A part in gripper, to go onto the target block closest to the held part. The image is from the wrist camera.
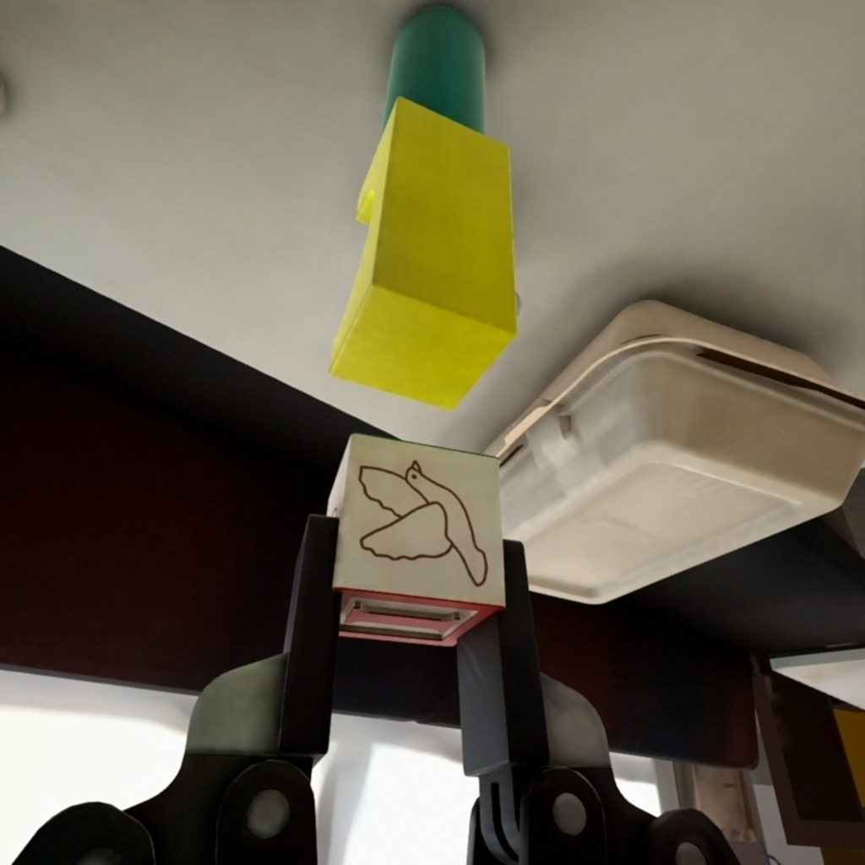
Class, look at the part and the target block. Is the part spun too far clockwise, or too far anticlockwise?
anticlockwise
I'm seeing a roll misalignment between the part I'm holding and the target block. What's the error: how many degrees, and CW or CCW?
7° CCW
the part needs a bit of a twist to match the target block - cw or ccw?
cw
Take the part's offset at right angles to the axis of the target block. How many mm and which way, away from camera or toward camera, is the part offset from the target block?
19.8 mm away from the camera.
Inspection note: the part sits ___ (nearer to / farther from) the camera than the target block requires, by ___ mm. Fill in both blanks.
Farther from, 19.8 mm
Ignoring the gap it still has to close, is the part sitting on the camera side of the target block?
No
